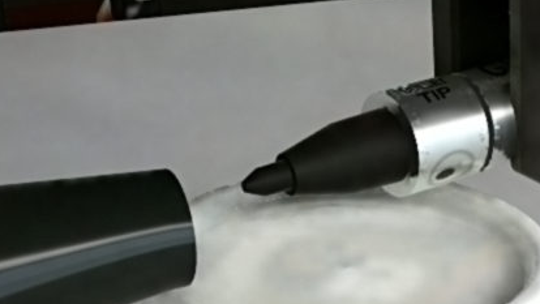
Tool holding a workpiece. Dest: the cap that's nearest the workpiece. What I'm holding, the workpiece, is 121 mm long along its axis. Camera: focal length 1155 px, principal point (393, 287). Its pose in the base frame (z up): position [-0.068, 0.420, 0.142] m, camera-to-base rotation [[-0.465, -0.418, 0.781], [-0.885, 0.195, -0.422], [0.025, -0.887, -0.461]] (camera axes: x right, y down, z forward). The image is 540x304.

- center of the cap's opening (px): (175, 227)
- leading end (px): (241, 187)
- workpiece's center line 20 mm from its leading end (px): (366, 151)
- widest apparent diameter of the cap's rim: 104 px
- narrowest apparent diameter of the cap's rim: 30 px
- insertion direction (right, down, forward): [-0.87, 0.19, -0.45]
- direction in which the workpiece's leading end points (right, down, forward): [-0.83, 0.30, -0.48]
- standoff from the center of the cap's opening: 10.6 mm
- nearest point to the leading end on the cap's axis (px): (251, 214)
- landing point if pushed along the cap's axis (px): (166, 200)
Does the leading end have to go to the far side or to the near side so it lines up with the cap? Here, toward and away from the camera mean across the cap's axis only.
near side
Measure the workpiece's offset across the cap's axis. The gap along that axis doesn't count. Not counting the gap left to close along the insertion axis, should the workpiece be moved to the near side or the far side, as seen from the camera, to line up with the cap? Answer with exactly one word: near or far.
near
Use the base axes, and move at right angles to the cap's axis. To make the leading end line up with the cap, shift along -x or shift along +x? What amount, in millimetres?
3.0 mm -x
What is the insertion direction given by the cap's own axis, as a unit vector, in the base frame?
[-0.02, 1.00, 0.01]
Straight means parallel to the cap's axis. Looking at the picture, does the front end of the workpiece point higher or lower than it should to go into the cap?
lower
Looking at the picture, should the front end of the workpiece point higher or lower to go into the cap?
higher
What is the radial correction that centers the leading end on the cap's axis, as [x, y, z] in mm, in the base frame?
[-3.0, 0.0, -2.8]
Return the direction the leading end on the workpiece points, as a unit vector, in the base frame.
[-0.11, 0.99, -0.06]
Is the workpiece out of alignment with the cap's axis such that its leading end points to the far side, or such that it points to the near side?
near side
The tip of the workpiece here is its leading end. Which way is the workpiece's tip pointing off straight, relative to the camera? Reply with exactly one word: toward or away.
toward
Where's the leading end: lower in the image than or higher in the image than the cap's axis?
higher
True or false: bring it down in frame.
True
